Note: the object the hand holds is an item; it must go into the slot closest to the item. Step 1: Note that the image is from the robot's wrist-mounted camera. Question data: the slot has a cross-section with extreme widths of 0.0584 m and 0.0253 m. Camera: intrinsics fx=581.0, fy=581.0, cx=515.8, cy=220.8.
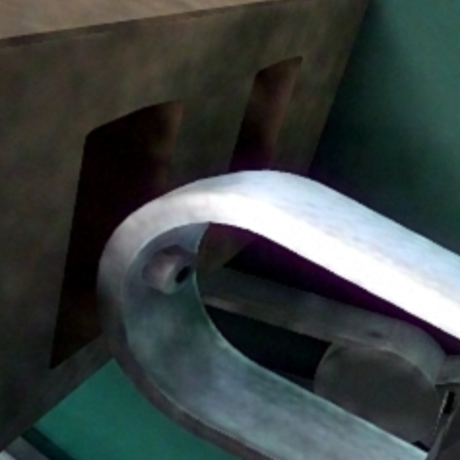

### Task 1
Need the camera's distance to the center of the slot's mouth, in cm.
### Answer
14.1 cm
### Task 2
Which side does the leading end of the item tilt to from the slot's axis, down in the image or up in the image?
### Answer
Up
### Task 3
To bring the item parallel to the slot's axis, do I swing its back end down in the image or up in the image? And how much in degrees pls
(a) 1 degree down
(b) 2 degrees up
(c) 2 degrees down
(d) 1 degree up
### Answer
b
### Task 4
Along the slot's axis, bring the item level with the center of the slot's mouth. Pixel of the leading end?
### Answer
[113, 232]
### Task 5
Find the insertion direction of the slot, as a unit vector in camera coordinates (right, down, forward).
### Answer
[-0.89, -0.45, -0.09]
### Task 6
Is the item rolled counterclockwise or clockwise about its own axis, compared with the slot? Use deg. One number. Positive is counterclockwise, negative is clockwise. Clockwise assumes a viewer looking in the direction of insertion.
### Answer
-6
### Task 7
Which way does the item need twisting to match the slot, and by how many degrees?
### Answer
Counterclockwise, 6°
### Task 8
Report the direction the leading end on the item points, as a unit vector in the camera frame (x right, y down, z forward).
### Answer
[-0.88, -0.47, -0.01]
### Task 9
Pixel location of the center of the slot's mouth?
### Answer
[117, 235]
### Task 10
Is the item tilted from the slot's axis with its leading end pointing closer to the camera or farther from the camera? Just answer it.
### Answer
Farther
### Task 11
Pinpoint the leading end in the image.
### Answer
[134, 242]
